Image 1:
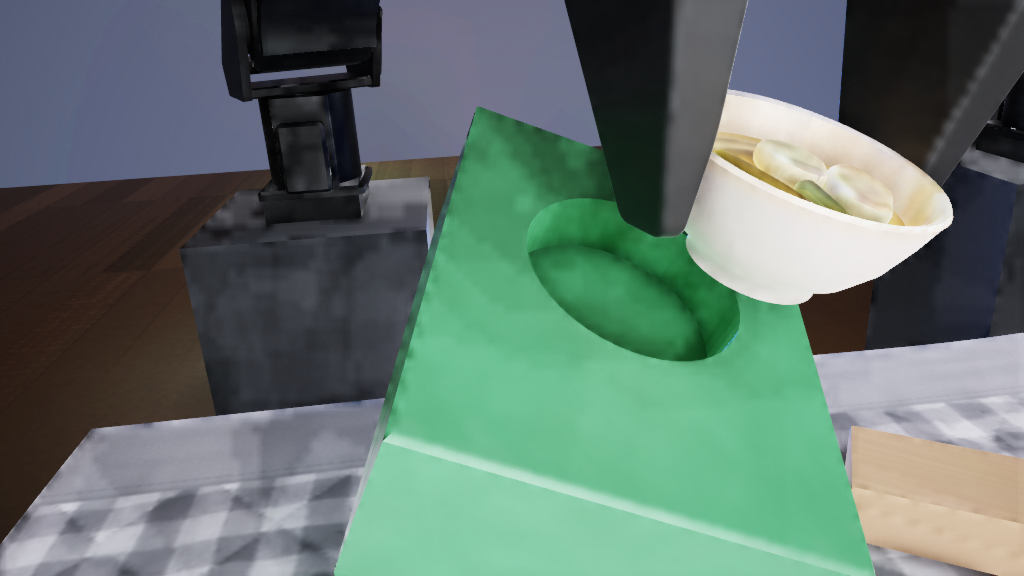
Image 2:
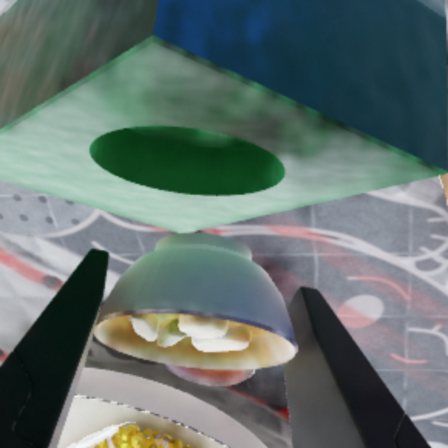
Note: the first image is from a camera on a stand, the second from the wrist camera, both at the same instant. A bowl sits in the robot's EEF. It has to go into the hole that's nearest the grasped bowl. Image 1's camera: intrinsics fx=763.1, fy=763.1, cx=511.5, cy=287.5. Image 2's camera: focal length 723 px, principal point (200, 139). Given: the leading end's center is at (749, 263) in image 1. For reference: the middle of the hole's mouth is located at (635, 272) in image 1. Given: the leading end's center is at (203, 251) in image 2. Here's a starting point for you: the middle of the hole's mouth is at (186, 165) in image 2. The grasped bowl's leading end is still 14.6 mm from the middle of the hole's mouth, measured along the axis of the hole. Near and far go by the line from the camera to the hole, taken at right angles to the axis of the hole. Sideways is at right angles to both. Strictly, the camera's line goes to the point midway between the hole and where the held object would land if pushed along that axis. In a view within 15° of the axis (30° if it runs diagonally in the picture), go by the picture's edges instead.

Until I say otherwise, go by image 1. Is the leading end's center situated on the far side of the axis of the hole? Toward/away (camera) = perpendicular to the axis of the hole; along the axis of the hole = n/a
No

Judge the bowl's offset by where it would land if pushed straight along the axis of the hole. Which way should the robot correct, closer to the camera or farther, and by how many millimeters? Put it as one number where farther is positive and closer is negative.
+2.4 mm

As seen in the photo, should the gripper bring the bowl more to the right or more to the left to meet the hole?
It should bring it more to the left.

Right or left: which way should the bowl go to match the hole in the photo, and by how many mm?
Left, 14.9 mm

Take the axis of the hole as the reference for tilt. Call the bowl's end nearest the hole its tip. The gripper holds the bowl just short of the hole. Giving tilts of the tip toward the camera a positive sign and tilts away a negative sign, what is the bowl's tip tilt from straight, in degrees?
+5°

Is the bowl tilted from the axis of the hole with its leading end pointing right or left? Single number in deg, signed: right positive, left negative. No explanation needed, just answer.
7

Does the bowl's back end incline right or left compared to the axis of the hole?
Left
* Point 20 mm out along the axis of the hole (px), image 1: (688, 183)
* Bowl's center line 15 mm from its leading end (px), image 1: (792, 181)
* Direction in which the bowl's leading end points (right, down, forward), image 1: [-0.26, 0.80, 0.55]
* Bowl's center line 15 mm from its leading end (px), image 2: (196, 319)
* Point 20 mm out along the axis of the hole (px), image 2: (175, 259)
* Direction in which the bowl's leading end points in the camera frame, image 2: [0.10, -0.86, 0.50]
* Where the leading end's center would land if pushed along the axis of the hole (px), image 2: (210, 188)
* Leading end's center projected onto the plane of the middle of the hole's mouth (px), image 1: (704, 325)
